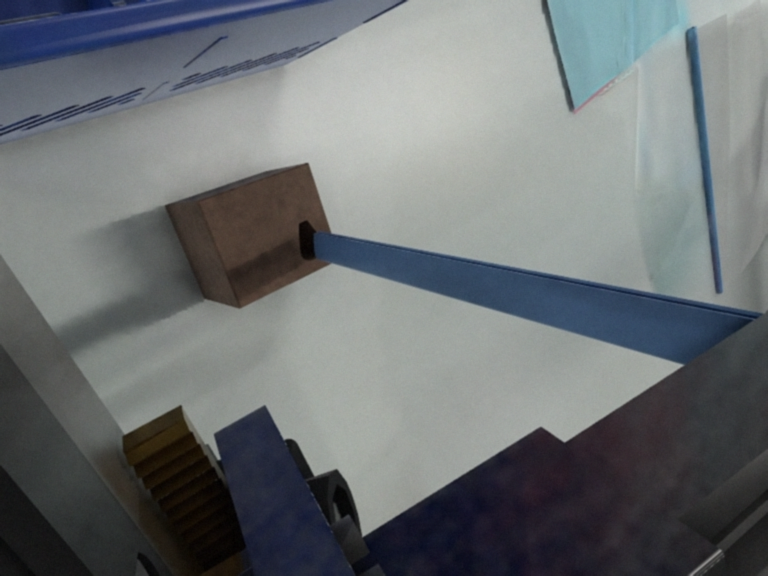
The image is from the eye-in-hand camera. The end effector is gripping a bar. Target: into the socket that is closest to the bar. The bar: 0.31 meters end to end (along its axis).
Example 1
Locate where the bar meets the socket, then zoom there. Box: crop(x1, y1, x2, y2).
crop(270, 190, 380, 300)
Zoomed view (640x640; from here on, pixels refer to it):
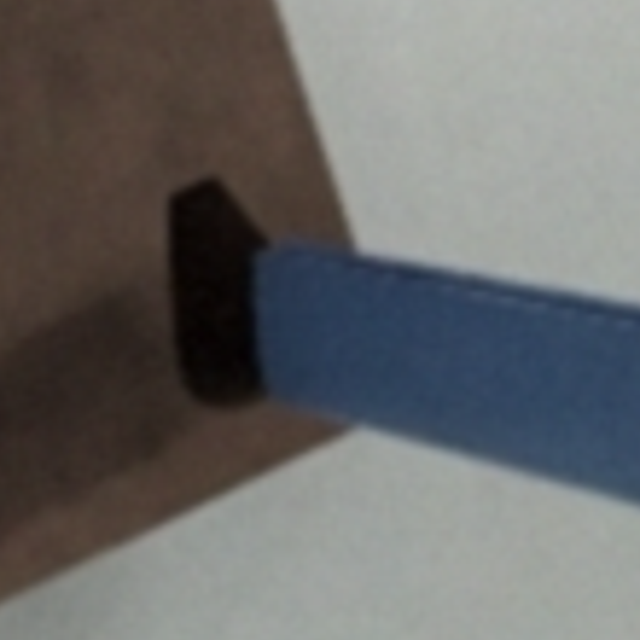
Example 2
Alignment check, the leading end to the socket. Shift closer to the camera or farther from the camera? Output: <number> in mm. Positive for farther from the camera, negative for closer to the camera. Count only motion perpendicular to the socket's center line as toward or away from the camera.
0.1
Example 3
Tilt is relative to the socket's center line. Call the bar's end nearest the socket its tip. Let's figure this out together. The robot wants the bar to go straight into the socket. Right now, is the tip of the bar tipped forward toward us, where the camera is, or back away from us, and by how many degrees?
Back away from us, 5 degrees.
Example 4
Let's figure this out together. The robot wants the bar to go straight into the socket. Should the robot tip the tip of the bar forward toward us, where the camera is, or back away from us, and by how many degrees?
Forward toward us, 5 degrees.
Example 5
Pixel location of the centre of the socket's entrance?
(229, 293)
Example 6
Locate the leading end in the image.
(294, 324)
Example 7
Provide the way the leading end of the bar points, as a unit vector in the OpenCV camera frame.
[-0.55, -0.17, 0.82]
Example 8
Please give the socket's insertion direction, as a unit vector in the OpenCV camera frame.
[-0.62, -0.08, 0.78]
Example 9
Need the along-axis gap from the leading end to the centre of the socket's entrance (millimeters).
9.7 mm
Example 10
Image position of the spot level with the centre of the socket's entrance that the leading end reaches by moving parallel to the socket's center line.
(228, 322)
